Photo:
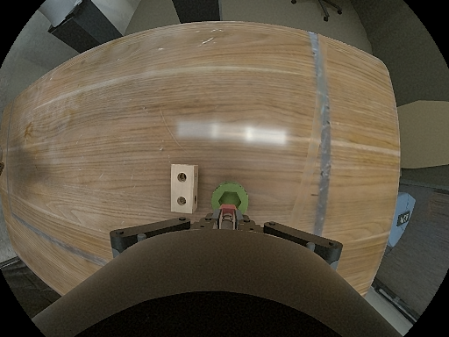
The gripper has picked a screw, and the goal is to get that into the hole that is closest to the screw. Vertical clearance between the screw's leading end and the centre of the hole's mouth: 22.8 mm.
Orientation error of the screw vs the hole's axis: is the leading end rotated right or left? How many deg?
0°
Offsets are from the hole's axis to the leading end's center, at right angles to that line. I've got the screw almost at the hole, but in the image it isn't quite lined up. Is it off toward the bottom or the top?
bottom
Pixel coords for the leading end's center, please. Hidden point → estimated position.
(227, 213)
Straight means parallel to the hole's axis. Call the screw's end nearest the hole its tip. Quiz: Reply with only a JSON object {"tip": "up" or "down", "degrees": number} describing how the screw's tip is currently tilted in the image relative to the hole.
{"tip": "up", "degrees": 5}
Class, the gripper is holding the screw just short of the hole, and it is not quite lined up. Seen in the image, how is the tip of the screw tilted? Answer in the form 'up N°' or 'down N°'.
up 5°
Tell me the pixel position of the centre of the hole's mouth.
(229, 201)
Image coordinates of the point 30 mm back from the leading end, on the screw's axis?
(227, 225)
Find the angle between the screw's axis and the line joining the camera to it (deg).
23°
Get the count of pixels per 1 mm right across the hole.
0.8
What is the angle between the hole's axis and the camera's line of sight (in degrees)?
14°
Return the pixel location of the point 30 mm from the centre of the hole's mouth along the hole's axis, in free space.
(229, 208)
